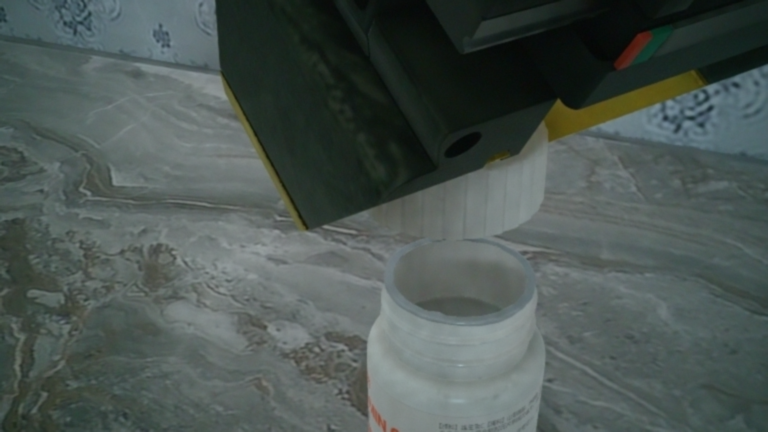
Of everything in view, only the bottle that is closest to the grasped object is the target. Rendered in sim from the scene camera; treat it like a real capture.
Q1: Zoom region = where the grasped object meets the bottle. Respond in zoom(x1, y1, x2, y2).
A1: zoom(230, 90, 550, 410)
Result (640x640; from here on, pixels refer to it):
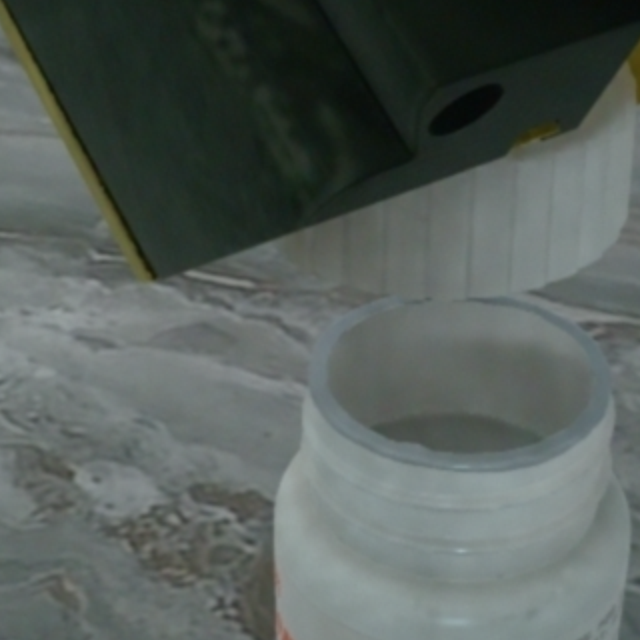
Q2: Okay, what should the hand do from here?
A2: Move the grasped object 3.5 mm right. Then slide it straight on.
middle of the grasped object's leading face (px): (436,195)
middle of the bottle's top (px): (459,369)
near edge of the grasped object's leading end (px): (430,301)
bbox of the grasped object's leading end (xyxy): [248, 107, 627, 300]
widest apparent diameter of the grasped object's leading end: 378 px
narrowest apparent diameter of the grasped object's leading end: 193 px
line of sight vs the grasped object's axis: 59°
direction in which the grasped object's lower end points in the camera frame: [0.01, 0.84, 0.54]
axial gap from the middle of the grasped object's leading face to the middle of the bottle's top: 23.3 mm
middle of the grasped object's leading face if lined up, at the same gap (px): (468,196)
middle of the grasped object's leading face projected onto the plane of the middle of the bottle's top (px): (429,369)
